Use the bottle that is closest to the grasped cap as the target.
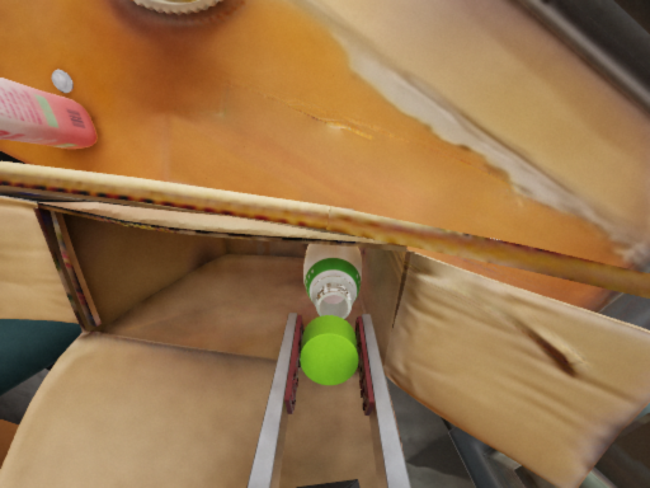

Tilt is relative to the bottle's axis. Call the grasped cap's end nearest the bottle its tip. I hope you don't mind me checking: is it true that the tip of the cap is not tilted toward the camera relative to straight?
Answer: Yes

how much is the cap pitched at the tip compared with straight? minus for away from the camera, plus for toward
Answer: -8°

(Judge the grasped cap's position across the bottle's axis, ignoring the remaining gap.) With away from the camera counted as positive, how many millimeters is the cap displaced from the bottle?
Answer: 3.1 mm

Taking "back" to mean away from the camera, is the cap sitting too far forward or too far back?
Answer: too far back

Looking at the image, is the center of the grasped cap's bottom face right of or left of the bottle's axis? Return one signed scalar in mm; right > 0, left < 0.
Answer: -3.4

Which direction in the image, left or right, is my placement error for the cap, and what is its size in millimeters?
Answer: Left, 3.4 mm
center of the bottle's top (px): (333, 307)
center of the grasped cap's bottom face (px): (329, 339)
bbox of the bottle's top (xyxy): [316, 292, 351, 322]
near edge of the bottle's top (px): (333, 292)
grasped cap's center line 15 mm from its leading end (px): (329, 358)
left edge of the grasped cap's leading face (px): (302, 339)
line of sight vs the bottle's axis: 35 deg
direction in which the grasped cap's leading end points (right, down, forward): [0.02, -0.17, 0.99]
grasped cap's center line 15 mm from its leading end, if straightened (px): (329, 361)
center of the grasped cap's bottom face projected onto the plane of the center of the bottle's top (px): (329, 311)
